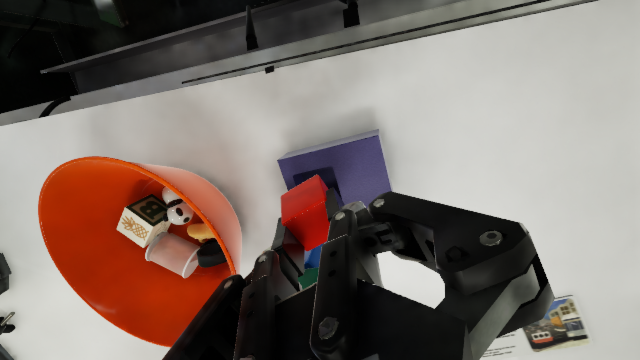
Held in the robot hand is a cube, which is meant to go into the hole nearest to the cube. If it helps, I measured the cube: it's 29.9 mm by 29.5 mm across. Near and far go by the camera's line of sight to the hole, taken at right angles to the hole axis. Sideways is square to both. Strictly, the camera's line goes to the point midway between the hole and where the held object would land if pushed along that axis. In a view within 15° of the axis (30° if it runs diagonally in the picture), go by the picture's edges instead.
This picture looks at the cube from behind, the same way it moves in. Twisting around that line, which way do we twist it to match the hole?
Clockwise.

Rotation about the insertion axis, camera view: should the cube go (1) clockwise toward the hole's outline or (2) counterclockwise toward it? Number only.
1

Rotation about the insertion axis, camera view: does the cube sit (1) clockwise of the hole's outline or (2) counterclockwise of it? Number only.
2

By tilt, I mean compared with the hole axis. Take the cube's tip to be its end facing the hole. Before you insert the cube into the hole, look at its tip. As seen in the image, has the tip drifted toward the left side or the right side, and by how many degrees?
The left side, 22 degrees

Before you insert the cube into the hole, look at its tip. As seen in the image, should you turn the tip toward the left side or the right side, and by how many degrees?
The right side, 22 degrees

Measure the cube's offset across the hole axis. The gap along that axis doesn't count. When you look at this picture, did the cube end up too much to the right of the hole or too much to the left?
left

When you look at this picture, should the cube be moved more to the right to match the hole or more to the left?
right
